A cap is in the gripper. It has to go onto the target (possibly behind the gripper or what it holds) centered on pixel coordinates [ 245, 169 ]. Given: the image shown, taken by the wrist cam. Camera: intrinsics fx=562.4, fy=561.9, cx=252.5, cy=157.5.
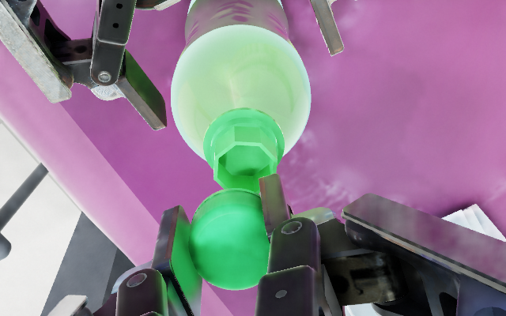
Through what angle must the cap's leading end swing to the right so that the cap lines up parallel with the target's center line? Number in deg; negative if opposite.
0
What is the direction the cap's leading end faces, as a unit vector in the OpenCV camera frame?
[-0.03, -0.26, 0.96]
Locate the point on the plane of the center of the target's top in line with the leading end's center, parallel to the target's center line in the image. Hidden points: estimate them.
(234, 189)
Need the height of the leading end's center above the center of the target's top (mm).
24.7 mm
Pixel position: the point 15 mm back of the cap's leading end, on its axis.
(235, 248)
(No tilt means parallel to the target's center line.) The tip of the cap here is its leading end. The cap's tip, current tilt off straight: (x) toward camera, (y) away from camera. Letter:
y
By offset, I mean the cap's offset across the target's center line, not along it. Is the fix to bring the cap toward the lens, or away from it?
Toward the lens, 8.6 mm.
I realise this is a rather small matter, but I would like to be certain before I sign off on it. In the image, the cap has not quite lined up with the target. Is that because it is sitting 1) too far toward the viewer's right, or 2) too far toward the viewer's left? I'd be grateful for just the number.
2
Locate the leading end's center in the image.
(235, 229)
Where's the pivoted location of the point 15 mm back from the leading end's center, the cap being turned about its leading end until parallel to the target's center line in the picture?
(236, 258)
